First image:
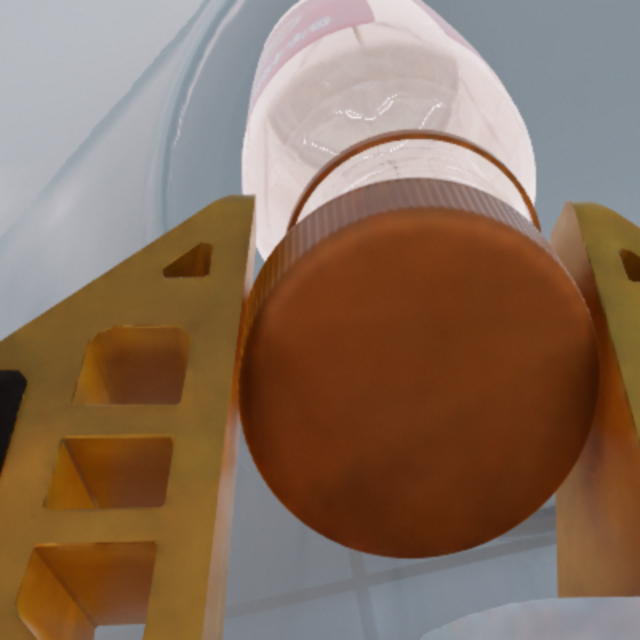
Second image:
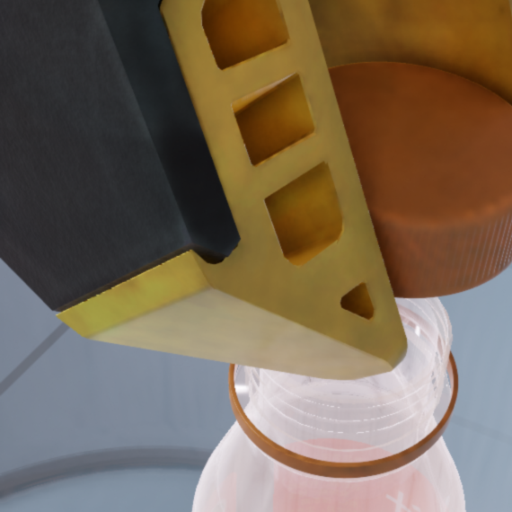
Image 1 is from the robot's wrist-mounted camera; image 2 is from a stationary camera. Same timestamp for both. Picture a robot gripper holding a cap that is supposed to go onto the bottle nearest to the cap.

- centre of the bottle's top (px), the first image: [424, 291]
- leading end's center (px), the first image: [411, 342]
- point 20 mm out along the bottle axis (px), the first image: [442, 351]
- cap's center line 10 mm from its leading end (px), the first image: [421, 377]
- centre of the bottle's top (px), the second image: [350, 322]
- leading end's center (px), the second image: [396, 204]
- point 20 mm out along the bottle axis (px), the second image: [359, 232]
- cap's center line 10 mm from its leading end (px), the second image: [405, 150]
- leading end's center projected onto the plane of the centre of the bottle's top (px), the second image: [382, 316]
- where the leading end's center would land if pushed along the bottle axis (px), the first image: [393, 270]
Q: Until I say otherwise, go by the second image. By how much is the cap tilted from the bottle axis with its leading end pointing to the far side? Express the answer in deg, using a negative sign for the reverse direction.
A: 1
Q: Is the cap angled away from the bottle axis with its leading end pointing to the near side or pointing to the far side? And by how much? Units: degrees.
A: 1° to the far side
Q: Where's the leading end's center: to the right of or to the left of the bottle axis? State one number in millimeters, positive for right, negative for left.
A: 5
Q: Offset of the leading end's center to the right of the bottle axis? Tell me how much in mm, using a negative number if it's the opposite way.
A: 5
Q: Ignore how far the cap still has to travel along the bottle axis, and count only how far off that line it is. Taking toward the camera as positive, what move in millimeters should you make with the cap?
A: 2 mm
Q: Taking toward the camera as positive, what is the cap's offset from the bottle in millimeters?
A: -2 mm
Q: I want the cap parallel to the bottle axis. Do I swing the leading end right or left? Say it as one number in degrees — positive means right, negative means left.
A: 1
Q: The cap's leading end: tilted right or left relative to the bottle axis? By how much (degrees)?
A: 1° left
